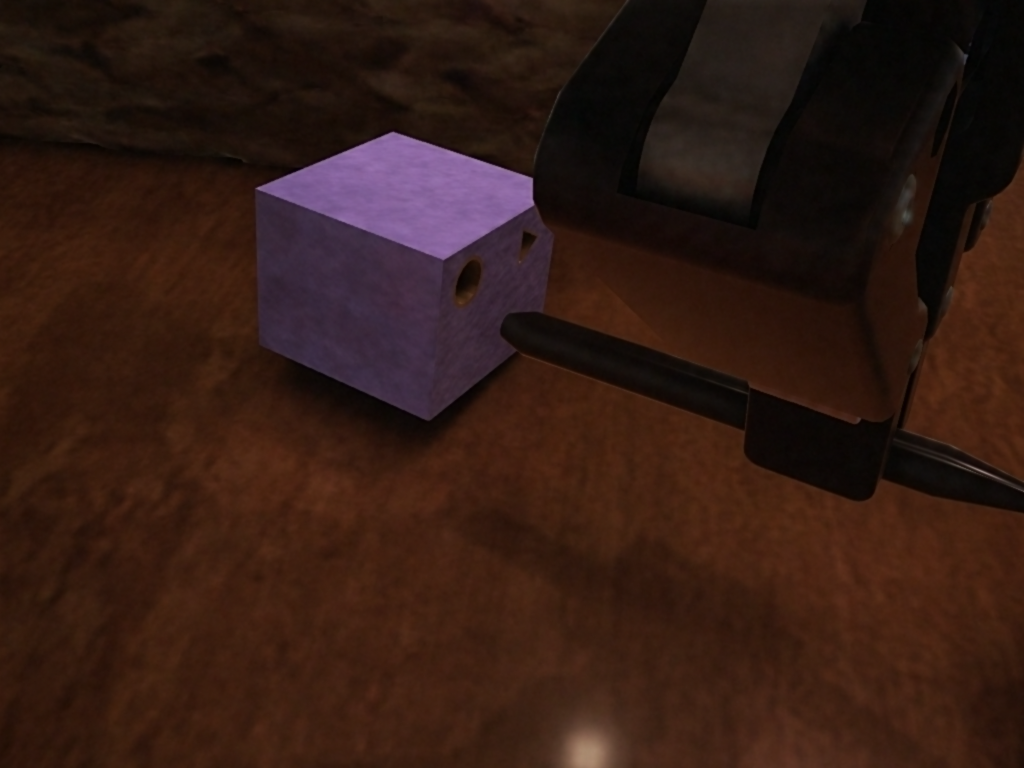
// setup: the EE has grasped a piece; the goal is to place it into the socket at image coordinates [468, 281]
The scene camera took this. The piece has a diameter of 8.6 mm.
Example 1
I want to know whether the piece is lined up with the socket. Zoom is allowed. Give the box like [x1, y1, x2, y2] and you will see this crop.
[320, 100, 720, 500]
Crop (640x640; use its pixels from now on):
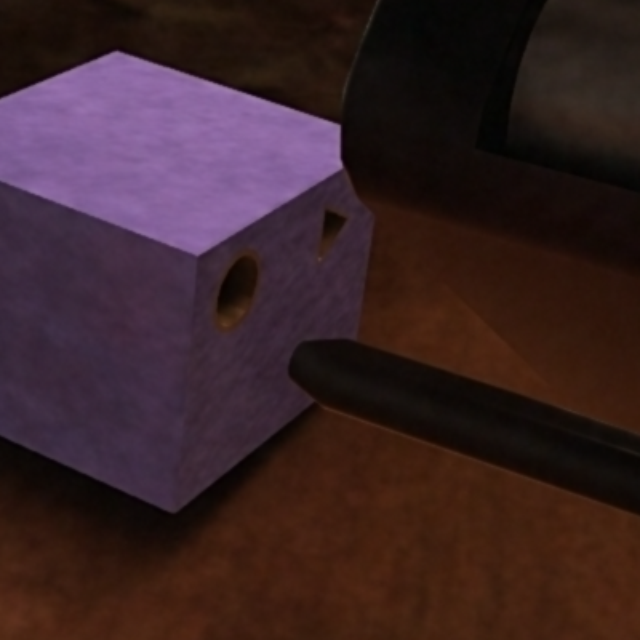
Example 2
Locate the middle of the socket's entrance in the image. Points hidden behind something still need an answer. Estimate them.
[237, 290]
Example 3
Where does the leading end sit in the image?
[299, 361]
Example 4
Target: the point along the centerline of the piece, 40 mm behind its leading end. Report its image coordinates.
[608, 464]
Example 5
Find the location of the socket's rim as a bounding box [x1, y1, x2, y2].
[216, 255, 257, 326]
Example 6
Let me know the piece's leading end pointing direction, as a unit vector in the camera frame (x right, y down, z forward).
[-0.85, -0.31, 0.42]
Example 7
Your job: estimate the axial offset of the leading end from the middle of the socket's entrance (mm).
14.6 mm
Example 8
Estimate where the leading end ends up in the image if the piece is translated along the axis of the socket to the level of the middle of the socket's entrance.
[199, 321]
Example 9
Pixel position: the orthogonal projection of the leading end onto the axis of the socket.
[336, 329]
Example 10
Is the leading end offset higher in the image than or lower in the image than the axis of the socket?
lower
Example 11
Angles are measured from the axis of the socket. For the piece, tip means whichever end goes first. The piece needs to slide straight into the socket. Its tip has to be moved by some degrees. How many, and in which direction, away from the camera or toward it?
3.1 degrees, toward the camera.
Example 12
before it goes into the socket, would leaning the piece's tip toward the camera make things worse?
no
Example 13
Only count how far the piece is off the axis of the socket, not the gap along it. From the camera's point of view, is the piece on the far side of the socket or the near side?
The near side
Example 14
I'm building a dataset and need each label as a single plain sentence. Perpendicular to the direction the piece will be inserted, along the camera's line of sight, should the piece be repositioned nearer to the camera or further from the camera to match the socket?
It should be repositioned further from the camera.
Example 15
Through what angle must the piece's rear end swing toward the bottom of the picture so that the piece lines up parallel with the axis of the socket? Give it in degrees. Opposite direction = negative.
2.9
